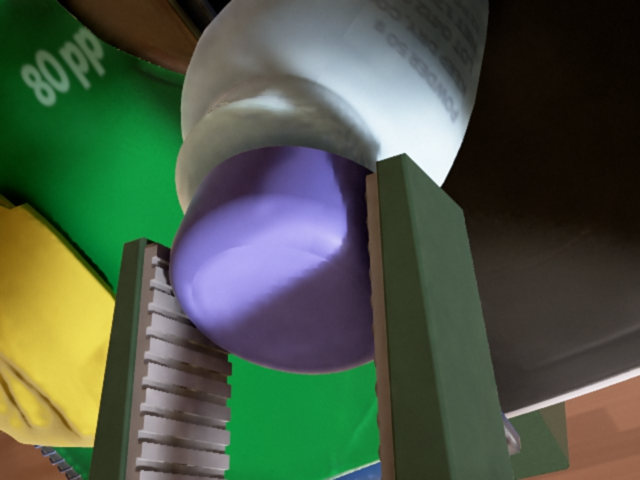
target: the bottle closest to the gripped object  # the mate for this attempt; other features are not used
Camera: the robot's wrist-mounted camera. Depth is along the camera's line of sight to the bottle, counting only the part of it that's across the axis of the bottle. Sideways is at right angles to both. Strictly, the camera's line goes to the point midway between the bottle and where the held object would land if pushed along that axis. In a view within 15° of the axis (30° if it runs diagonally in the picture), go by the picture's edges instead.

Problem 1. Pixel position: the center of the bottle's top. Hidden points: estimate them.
(268, 196)

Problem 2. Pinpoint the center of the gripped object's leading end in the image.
(304, 238)

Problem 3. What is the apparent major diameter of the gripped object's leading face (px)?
235

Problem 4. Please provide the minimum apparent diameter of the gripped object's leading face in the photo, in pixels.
162

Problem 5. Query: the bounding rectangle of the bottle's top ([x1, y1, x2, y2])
[175, 101, 367, 280]

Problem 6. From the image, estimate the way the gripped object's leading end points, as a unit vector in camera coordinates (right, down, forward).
[0.18, -0.70, 0.69]

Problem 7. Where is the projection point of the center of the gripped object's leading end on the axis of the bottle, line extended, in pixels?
(256, 215)

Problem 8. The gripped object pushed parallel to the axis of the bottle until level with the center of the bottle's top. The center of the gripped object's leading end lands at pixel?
(313, 219)

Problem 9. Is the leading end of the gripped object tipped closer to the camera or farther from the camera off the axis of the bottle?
Closer

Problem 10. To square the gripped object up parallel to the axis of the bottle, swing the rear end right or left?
Left

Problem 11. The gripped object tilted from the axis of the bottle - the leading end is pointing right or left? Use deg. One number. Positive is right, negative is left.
-9

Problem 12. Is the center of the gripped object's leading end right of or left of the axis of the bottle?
Right

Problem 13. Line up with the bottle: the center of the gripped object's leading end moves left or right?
Left
